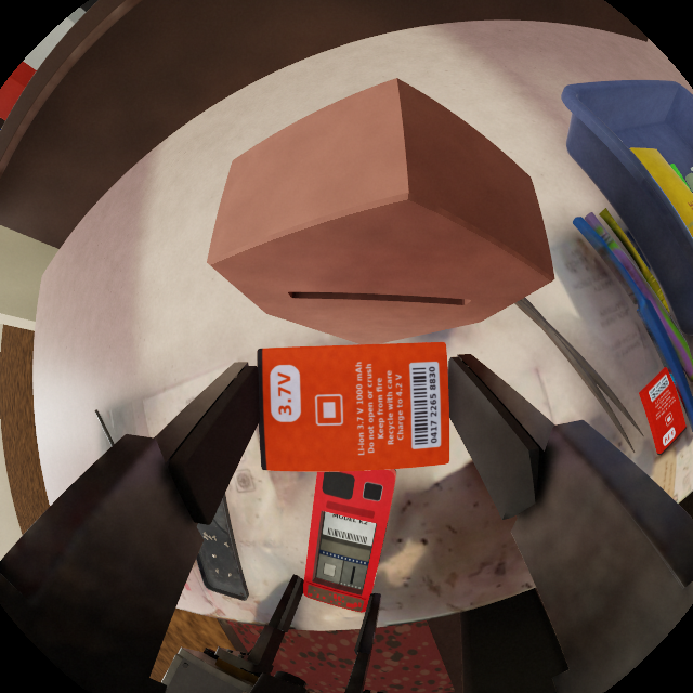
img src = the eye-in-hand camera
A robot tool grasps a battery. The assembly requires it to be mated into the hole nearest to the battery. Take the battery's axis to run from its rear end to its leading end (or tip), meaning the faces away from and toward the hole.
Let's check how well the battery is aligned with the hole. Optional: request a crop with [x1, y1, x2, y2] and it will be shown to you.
[140, 220, 500, 580]
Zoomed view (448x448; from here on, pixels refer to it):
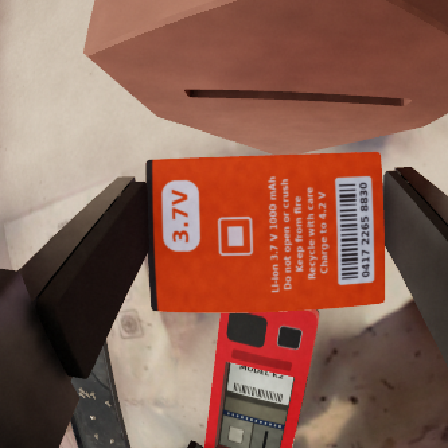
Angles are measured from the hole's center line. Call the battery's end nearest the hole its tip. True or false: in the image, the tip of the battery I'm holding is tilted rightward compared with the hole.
False
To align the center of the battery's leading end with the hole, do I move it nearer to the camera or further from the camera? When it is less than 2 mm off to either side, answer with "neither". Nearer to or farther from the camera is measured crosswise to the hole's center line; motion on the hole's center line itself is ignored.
neither
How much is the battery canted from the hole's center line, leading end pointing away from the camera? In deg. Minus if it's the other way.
-1
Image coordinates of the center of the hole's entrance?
(299, 96)
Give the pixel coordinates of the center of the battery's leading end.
(263, 156)
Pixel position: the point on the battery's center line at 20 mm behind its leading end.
(266, 248)
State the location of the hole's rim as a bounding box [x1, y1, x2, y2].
[183, 89, 413, 106]
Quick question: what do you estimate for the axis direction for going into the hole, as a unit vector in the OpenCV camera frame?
[0.04, -0.99, 0.14]
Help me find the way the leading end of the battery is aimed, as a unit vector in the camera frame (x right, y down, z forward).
[-0.03, -0.99, 0.12]
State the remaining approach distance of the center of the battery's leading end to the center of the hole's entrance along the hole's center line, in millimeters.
14 mm
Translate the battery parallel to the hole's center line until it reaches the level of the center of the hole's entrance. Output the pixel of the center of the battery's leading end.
(265, 93)
